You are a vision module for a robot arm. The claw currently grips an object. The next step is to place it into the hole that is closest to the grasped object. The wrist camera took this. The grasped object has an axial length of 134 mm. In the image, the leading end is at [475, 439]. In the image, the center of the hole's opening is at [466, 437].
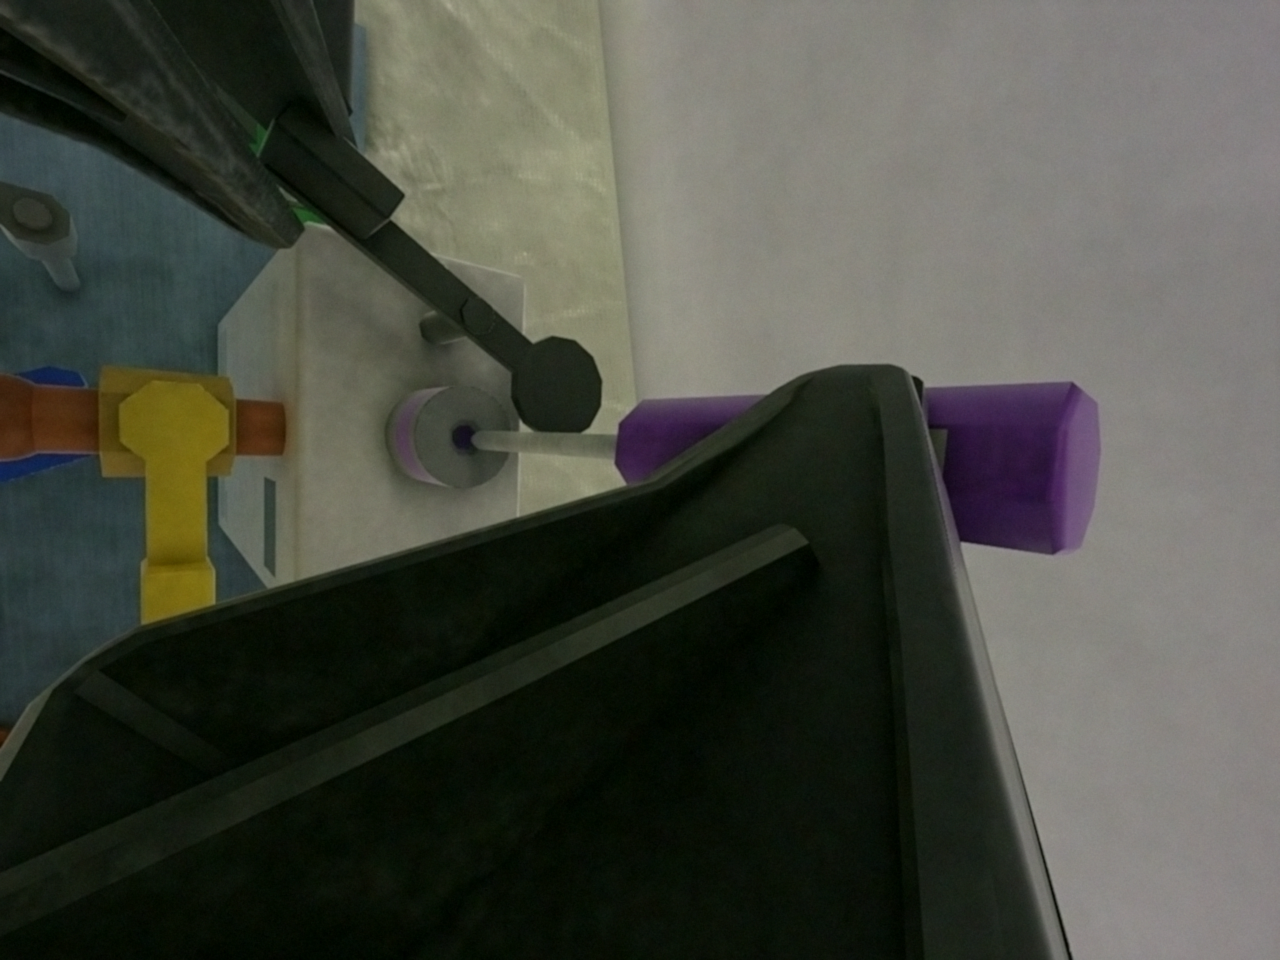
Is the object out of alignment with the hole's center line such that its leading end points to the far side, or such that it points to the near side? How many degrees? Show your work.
Leading end at [475, 439]
50 mm back along its center line: [583, 445]
If it were straight, that would be at [581, 445]
The difference has a component of 2.3 px to the far side
At about 3.92 px/mm, that's 2.3 / 3.92 = 0.6 mm
Its rear end leans asin(0.6 / 50) = 1° that way, so its leading end points to the near side
=> near side, 1°

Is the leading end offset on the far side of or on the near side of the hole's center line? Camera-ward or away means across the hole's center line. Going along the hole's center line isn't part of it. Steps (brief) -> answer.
Leading end at [475, 439], hole at [466, 437]
Gap along the axis ≈ 0.9 mm
Pushed straight in, it lands at [473, 439]
Its miss has a component of 7.7 px to the far side
Scale that way ≈ 3.46 px/mm
Offset = 7.7 / 3.46 = 2.2 mm
=> far side

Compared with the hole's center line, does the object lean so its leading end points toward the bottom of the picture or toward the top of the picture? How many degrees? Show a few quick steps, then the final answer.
Leading end at [475, 439]
50 mm back along its center line: [583, 445]
If it were straight, that would be at [581, 445]
The difference has a component of 0.2 px toward the top of the picture
At about 4.8 px/mm, that's 0.2 / 4.8 = 0.0 mm
Its rear end leans asin(0.0 / 50) = 0° that way
=> 0°

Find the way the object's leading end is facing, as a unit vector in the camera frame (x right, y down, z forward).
[-0.67, -0.08, 0.74]

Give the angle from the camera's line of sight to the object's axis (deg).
26°

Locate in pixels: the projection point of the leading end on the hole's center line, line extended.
[467, 437]
